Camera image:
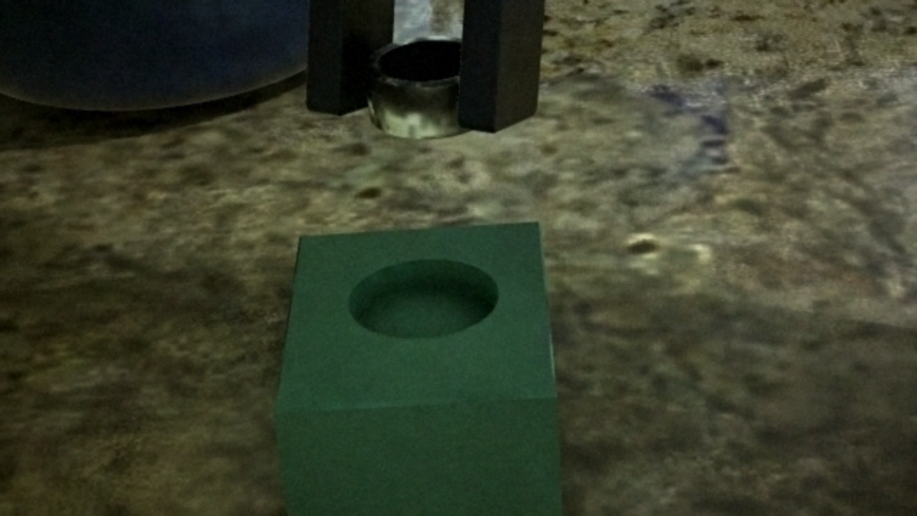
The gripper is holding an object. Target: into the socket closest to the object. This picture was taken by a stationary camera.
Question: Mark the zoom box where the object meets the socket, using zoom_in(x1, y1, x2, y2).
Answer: zoom_in(280, 0, 660, 380)
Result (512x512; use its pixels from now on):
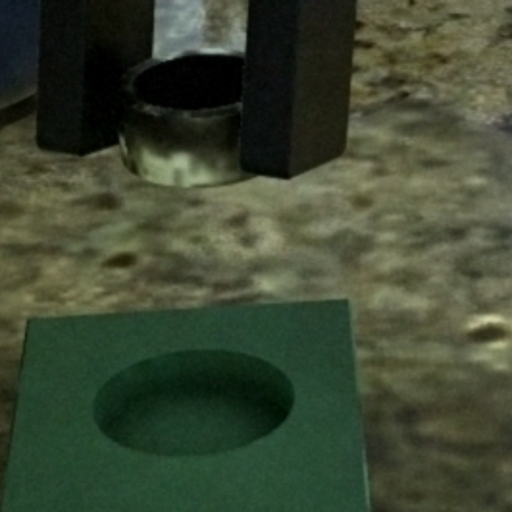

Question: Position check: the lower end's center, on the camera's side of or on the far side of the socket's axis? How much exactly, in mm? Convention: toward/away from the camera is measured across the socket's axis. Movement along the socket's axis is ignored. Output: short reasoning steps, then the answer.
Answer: Lower end at (205,152), socket at (193,401)
Gap along the axis ≈ 36.7 mm
Pushed straight in, it lands at (223,374)
Its miss has a component of 24.0 px away from the camera
Scale that way ≈ 3.49 px/mm
Offset = 24.0 / 3.49 = 6.9 mm
So: far side, 6.9 mm

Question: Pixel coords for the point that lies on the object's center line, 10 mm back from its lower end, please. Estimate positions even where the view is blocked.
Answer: (200,87)

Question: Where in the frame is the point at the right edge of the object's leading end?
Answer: (288,145)

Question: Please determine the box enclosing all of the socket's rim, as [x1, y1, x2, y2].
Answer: [92, 349, 294, 456]

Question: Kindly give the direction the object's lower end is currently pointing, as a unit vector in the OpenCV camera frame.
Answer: [0.06, 0.87, 0.49]

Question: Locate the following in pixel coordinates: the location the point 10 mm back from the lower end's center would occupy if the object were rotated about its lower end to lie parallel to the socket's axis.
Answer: (199,87)
